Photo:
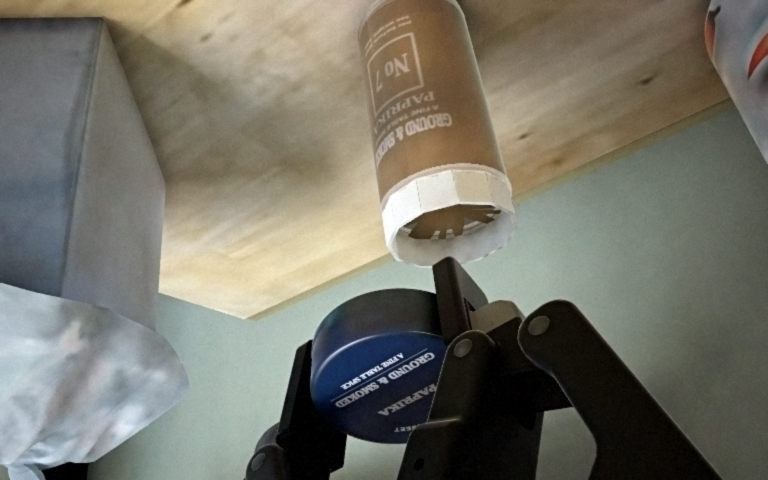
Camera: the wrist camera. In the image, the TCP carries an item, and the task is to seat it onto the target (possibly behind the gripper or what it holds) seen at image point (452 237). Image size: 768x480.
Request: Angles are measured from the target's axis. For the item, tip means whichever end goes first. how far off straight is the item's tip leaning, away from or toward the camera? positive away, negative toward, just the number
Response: +24°

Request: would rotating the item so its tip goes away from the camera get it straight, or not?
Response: no

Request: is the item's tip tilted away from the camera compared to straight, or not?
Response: yes

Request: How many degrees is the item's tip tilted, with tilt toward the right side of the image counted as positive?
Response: 2°

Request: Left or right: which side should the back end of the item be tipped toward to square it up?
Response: Right

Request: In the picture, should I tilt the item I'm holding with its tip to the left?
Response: Yes

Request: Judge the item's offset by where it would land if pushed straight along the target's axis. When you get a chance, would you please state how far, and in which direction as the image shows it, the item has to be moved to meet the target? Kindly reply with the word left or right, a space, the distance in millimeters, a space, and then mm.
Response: right 24 mm

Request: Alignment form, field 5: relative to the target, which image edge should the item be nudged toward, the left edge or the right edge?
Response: Right edge

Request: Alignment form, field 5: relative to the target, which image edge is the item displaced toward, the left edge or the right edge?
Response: Left edge

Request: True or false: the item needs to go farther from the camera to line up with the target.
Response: True
